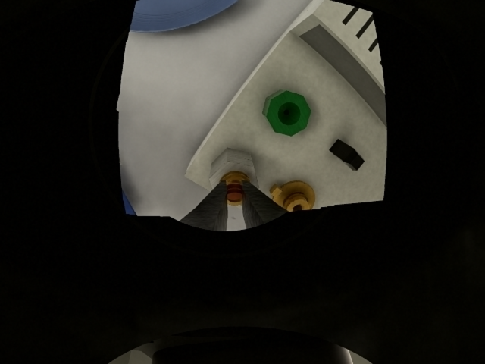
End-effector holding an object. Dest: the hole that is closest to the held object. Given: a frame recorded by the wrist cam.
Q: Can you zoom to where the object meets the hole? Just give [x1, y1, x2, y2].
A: [180, 130, 280, 230]
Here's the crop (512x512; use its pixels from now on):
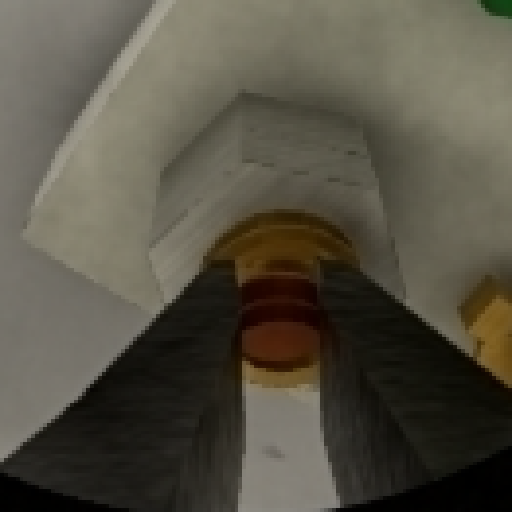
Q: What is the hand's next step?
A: Tilt the object's tail end 32° to the near side, pivoting on its leading end. Move the object 0.5 mm right and 8.1 mm to the far side. Then slide it straight in.
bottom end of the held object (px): [276, 292]
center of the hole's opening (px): [282, 325]
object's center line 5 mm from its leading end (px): [278, 327]
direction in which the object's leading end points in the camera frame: [-0.06, -0.84, 0.54]
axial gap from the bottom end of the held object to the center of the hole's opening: 6.0 mm
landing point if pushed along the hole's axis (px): [275, 271]
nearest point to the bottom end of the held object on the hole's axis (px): [284, 347]
